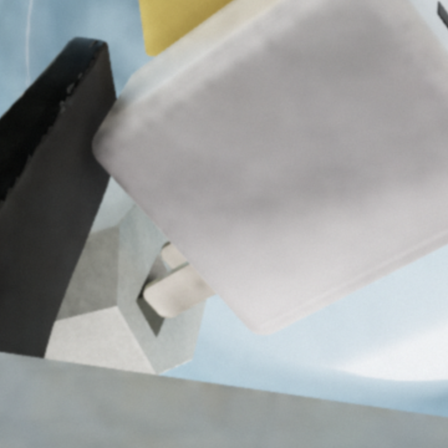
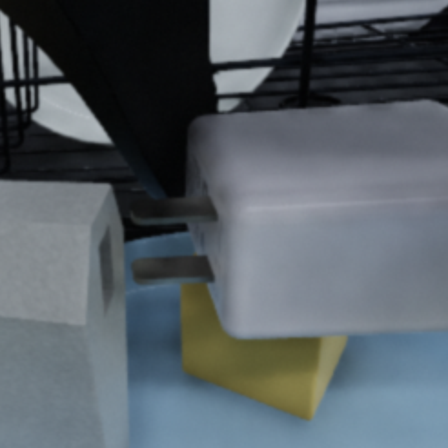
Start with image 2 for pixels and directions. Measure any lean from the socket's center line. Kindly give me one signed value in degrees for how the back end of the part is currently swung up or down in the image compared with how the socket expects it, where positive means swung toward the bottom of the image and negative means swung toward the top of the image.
-7°
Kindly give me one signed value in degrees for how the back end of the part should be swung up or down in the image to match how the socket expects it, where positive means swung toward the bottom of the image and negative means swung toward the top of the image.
+7°
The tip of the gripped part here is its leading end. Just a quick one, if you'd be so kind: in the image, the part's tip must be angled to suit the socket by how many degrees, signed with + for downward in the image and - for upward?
-7°
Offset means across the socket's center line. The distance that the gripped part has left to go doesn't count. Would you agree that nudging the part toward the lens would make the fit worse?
No
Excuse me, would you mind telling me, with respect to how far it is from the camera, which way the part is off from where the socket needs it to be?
Too far from the camera
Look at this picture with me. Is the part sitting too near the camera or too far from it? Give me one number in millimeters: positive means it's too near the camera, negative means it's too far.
-2 mm
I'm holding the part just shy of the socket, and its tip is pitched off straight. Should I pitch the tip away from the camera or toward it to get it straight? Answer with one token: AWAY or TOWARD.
AWAY
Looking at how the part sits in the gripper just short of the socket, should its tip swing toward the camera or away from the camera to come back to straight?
Its tip should swing 13° away from the camera.
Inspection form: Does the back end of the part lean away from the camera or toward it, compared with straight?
The back end leans 13° away from the camera.
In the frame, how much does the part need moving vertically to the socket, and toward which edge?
5 mm, toward the bottom edge
